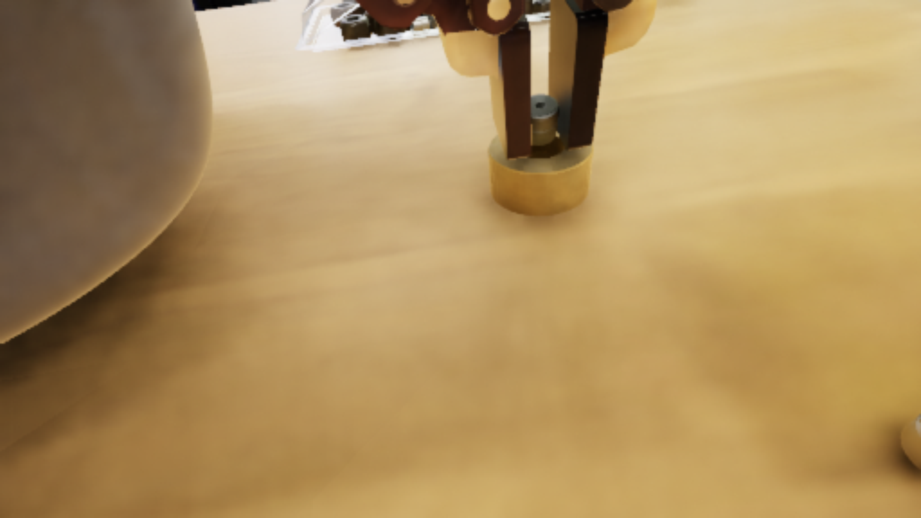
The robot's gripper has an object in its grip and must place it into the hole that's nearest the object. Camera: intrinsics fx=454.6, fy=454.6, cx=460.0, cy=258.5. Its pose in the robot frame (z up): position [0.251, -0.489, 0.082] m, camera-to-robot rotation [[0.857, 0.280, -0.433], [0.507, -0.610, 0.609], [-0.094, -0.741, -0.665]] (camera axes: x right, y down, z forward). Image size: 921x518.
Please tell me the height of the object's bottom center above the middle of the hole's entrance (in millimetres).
4 mm
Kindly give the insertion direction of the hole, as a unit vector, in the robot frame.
[0.00, 0.00, -1.00]
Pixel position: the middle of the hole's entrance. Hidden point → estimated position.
(539, 145)
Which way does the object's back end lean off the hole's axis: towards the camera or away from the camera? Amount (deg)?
Towards, 17°
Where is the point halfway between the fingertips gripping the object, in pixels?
(539, 132)
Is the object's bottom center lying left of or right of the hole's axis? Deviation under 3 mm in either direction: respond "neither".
neither
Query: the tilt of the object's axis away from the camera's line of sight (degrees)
46°
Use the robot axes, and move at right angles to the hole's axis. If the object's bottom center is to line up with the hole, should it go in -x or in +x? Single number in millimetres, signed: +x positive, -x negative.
0
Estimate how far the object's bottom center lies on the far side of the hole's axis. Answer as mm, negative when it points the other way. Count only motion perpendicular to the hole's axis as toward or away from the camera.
0
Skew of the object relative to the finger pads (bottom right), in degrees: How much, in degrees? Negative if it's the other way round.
0
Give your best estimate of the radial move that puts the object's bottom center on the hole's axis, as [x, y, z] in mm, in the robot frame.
[0.4, 0.4, 0.0]
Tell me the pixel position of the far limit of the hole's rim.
(540, 133)
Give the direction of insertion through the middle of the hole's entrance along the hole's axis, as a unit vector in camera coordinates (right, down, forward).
[0.09, 0.74, 0.66]
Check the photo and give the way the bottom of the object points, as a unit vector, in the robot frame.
[-0.15, 0.26, -0.95]
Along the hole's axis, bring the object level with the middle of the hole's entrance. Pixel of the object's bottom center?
(538, 145)
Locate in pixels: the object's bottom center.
(538, 133)
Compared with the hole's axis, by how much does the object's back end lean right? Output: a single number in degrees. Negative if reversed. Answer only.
2
